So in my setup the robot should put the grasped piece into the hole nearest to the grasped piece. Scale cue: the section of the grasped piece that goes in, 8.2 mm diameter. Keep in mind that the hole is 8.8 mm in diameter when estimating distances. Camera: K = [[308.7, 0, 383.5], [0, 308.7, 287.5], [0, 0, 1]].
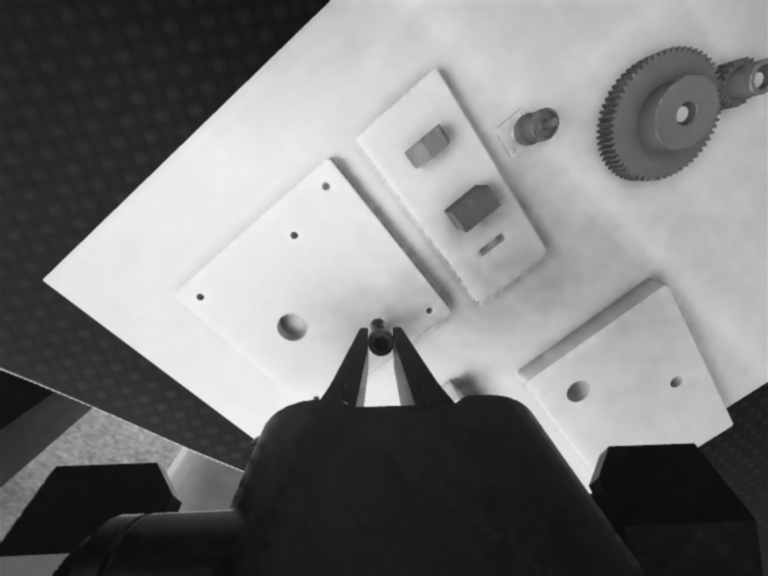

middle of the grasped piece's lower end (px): (379, 332)
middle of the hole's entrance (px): (377, 325)
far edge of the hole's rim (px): (379, 332)
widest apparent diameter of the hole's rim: 15 px
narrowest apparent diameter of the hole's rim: 14 px
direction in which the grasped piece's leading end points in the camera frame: [-0.04, -0.05, 1.00]
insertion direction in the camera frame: [-0.11, -0.32, 0.94]
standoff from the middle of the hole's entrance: 0.35 cm
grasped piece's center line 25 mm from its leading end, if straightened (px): (384, 354)
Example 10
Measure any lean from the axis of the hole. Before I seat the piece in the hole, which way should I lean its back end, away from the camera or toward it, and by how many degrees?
Away from the camera, by 16 degrees.
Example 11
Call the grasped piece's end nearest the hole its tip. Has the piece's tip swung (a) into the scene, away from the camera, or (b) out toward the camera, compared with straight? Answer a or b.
a
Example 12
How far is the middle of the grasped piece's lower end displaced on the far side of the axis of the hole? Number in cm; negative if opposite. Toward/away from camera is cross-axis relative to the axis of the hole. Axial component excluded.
+0.30
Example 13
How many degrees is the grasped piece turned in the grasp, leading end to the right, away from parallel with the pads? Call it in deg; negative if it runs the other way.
0
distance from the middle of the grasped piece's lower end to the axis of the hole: 0.30 cm
